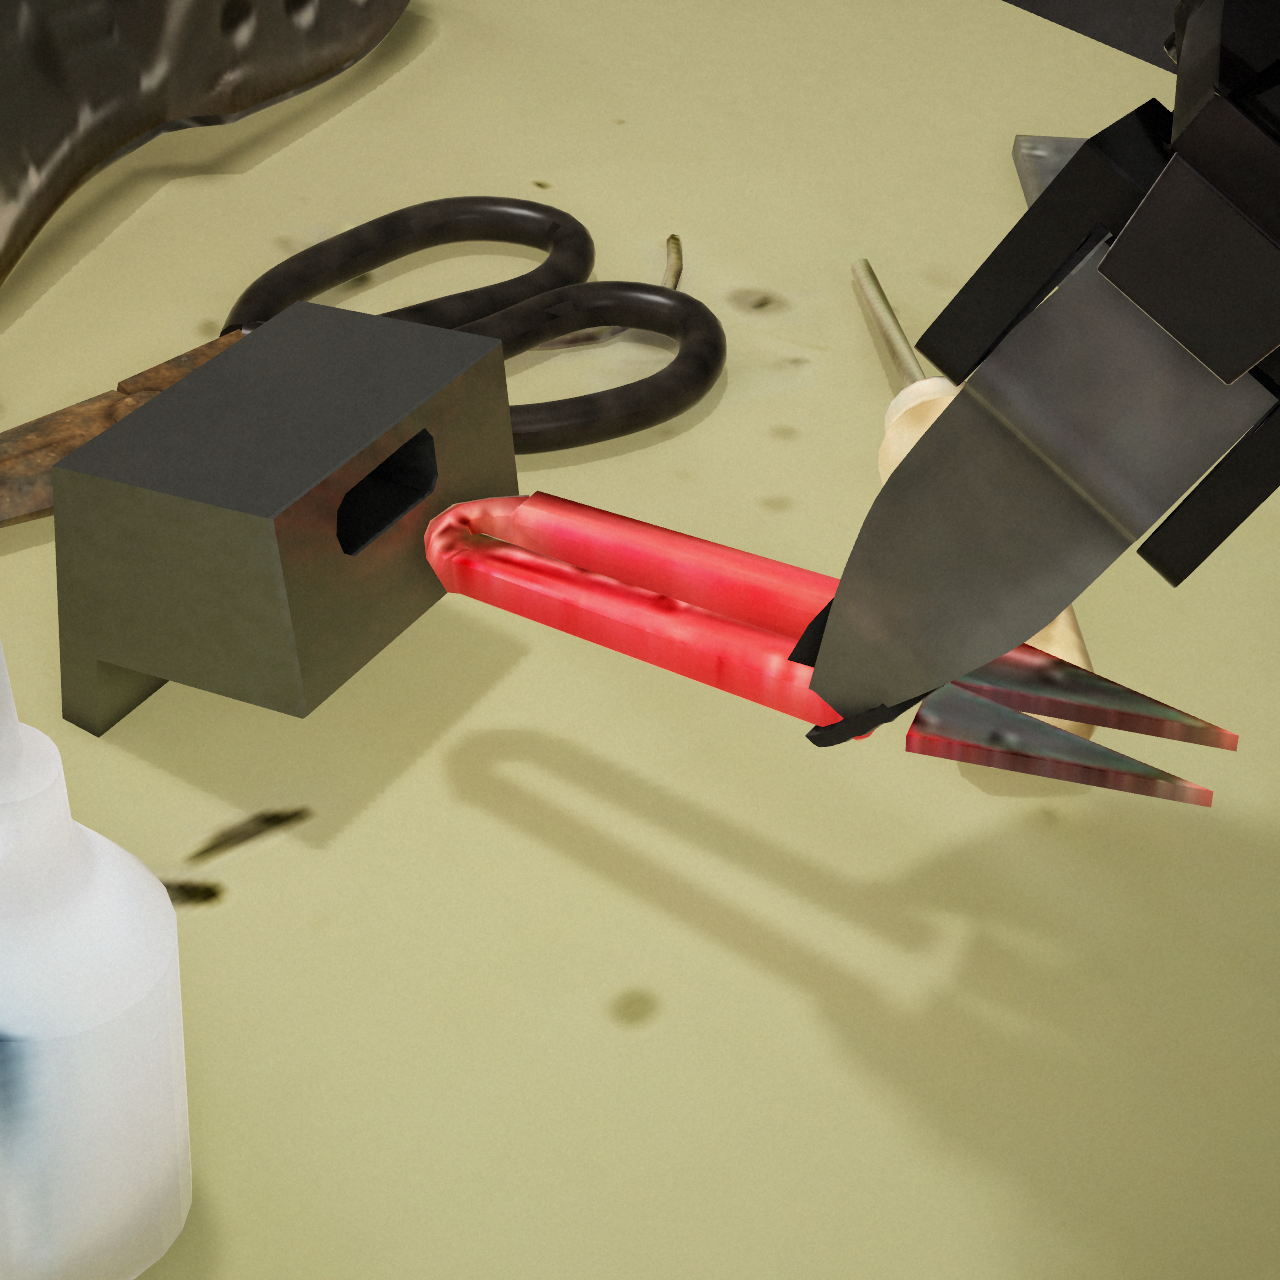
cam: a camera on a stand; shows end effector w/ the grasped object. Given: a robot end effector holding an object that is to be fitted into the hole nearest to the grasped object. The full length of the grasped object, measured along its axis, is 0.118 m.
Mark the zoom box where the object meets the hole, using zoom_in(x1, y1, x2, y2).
zoom_in(180, 290, 890, 1000)
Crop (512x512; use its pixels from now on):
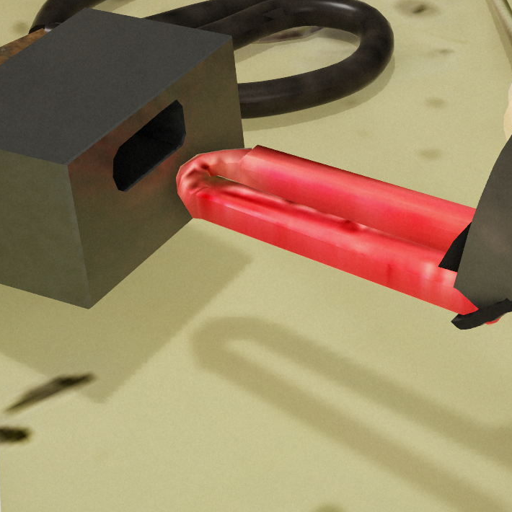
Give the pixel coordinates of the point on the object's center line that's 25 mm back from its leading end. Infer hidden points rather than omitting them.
(289, 205)
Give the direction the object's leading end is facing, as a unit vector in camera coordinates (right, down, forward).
[-0.84, -0.29, 0.46]
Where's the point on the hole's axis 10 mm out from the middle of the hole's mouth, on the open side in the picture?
(191, 156)
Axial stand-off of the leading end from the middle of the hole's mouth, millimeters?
3 mm
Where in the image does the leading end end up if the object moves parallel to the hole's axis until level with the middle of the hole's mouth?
(171, 167)
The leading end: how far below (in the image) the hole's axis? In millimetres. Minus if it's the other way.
+3
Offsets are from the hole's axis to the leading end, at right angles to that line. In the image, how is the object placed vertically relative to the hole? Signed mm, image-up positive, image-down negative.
-3 mm
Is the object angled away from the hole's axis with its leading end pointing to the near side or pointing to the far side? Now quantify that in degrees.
0°
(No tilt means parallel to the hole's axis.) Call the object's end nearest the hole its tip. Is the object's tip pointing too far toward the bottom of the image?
No
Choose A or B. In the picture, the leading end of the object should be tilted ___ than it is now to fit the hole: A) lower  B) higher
A
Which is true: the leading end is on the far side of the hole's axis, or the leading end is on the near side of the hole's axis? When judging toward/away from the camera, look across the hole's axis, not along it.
Far side
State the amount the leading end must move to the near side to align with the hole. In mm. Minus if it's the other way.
+10
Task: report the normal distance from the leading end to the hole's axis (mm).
10
